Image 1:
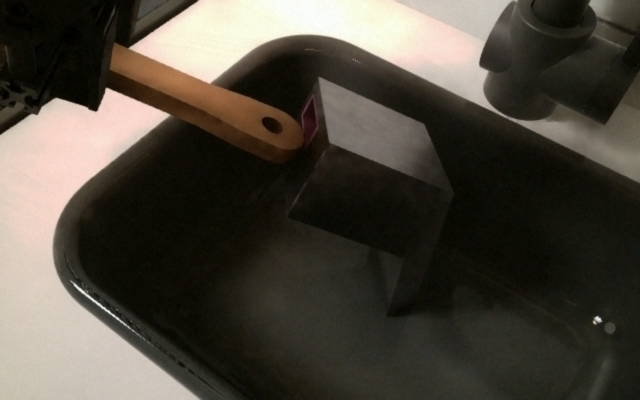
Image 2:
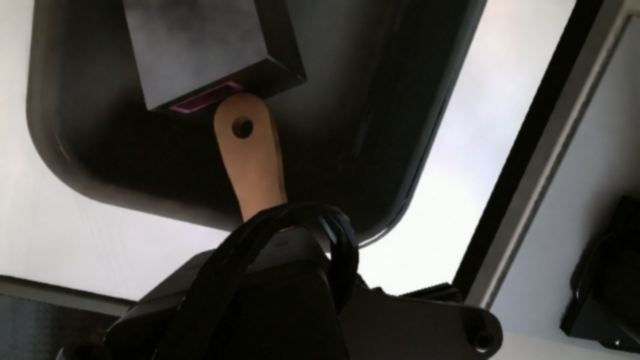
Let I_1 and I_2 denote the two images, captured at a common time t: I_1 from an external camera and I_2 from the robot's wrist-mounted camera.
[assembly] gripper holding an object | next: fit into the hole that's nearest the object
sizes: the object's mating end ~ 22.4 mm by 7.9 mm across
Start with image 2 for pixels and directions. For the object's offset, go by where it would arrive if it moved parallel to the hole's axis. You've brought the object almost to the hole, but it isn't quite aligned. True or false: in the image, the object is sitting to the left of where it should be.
False
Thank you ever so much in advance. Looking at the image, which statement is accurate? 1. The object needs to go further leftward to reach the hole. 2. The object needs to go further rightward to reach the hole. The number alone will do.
1
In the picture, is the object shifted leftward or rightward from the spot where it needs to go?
It's shifted rightward.
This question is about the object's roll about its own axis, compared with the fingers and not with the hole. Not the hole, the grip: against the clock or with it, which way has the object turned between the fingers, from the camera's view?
against
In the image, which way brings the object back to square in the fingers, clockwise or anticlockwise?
clockwise
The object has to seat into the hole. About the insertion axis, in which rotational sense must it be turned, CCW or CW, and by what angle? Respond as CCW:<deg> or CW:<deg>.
CCW:10
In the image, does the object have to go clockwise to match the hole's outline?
No.
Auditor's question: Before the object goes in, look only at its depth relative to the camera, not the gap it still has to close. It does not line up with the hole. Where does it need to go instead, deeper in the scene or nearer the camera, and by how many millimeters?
Nearer the camera, 1.5 mm
